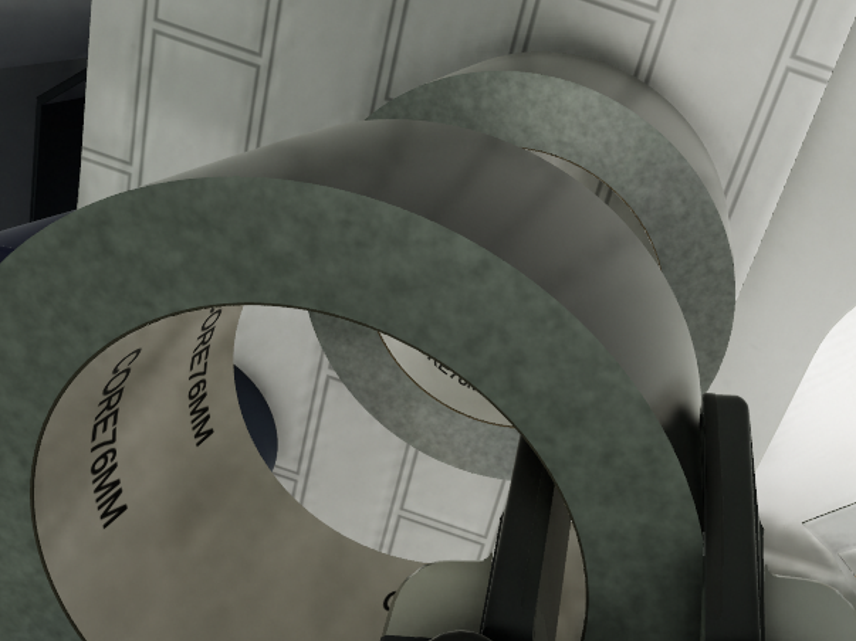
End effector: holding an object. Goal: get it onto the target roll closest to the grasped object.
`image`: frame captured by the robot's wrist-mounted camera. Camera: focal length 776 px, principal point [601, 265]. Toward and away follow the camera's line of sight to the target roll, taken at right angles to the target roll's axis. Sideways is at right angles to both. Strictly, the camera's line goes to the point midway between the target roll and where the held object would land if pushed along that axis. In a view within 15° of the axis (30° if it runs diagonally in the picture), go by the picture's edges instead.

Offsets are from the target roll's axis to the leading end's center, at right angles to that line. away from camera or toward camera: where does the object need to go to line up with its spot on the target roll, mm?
toward camera, 3.7 mm

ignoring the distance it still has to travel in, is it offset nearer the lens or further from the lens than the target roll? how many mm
further from the lens, 3.7 mm

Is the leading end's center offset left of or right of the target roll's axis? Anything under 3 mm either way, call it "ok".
Left

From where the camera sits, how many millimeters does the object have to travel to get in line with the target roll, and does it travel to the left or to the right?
4.7 mm, to the right

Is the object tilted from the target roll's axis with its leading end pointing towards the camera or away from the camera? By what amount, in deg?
2° away

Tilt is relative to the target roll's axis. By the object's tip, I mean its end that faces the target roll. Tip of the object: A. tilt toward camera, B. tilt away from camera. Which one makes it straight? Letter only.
A

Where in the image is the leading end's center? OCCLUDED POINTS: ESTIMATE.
[423, 399]

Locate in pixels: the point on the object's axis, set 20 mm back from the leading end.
[385, 455]

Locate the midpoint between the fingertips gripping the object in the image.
[637, 427]

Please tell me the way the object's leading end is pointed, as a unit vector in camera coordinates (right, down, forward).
[0.11, -0.31, 0.94]

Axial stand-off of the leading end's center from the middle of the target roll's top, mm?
52.1 mm

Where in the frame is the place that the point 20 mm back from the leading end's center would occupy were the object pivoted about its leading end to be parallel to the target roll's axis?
[385, 458]

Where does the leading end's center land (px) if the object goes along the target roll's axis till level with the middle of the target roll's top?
[489, 297]
